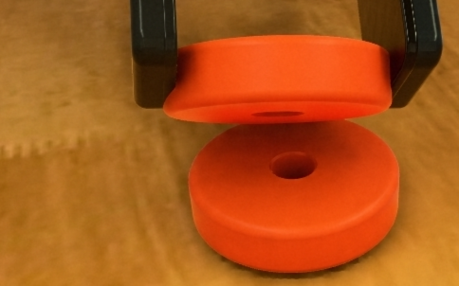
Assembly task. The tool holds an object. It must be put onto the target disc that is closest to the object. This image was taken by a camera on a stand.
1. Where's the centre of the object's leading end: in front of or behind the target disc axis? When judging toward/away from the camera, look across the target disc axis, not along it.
In front
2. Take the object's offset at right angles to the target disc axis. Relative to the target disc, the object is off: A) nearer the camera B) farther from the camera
A
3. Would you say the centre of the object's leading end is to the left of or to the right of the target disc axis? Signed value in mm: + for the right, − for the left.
-2
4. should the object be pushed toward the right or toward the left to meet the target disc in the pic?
toward the right
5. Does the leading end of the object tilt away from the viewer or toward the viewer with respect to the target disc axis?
Toward
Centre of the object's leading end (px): (277, 114)
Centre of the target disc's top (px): (293, 165)
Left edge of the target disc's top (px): (187, 170)
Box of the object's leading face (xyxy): [162, 100, 392, 124]
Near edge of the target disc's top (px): (297, 232)
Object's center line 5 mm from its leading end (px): (276, 83)
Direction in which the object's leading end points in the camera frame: [0.03, 1.00, 0.02]
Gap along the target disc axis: 13 mm
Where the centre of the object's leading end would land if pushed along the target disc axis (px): (281, 175)
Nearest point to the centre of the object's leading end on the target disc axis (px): (290, 104)
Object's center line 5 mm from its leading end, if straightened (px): (276, 87)
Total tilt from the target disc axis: 37.0°
